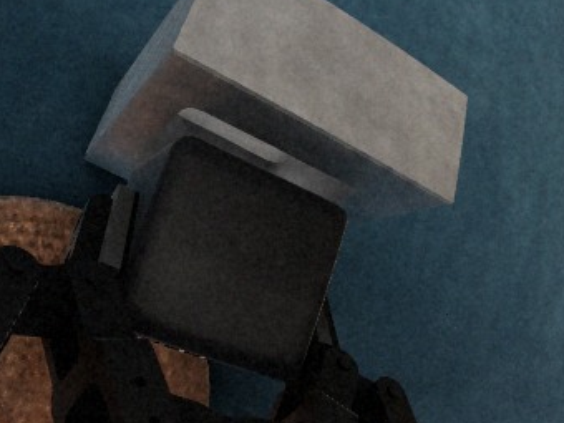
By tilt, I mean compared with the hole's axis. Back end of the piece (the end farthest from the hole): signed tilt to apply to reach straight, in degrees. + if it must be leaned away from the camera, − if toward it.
-3°
